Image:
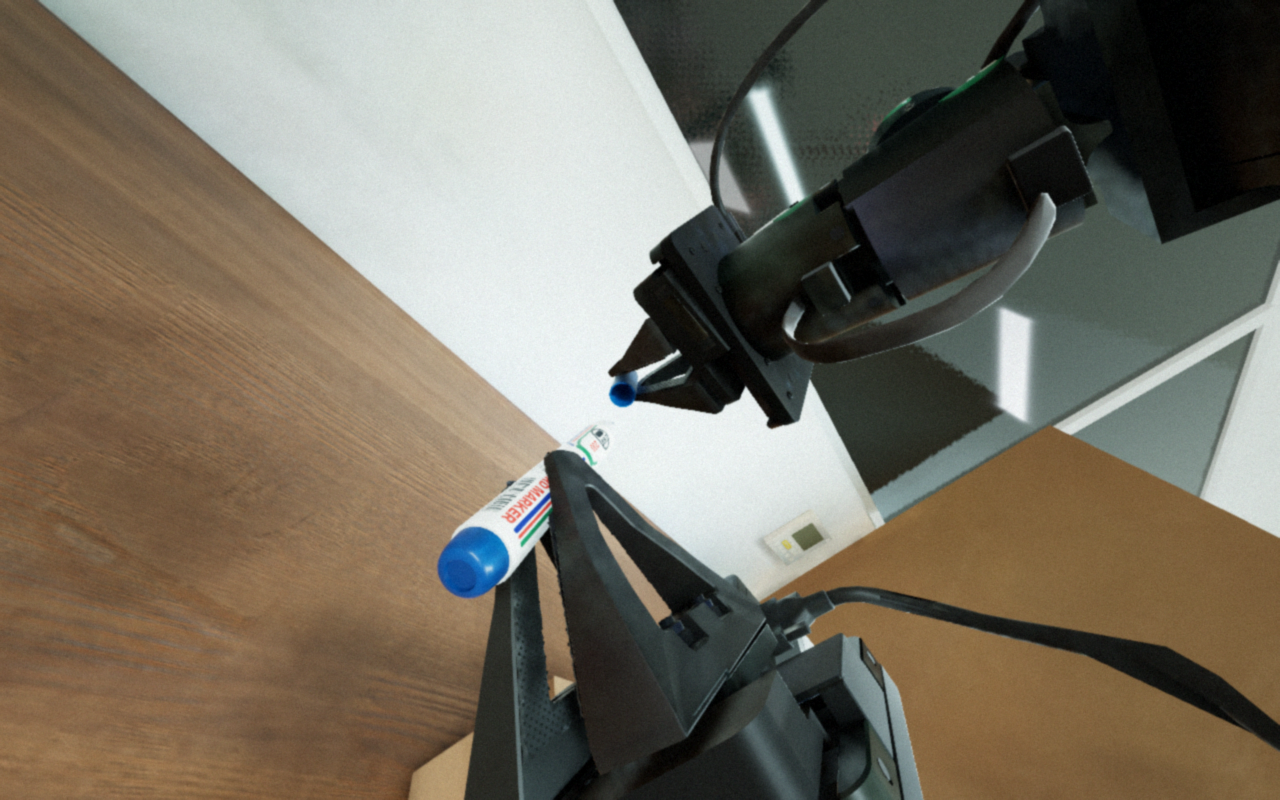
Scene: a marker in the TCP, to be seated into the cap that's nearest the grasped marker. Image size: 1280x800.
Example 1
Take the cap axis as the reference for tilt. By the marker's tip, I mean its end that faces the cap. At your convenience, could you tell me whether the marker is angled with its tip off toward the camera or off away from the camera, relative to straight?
Away
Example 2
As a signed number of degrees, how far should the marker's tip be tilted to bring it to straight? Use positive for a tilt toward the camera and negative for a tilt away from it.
+5.4°
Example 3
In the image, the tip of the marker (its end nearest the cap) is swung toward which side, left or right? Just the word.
right
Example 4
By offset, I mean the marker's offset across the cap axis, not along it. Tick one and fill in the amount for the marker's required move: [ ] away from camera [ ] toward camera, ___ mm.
Toward camera, 8.0 mm
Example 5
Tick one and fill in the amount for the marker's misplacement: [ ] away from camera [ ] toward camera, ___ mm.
Away from camera, 8.0 mm
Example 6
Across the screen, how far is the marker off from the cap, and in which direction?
0.9 mm to the left
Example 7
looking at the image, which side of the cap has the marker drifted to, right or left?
left
